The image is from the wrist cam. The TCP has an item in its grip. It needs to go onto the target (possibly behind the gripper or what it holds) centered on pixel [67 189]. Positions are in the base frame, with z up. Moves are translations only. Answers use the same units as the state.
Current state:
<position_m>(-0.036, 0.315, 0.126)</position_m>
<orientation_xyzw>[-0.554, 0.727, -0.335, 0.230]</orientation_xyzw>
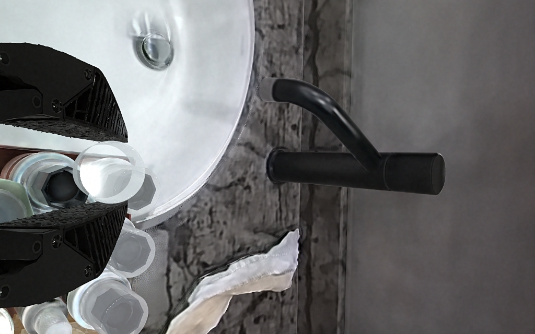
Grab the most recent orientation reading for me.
[-0.554, 0.727, -0.335, 0.230]
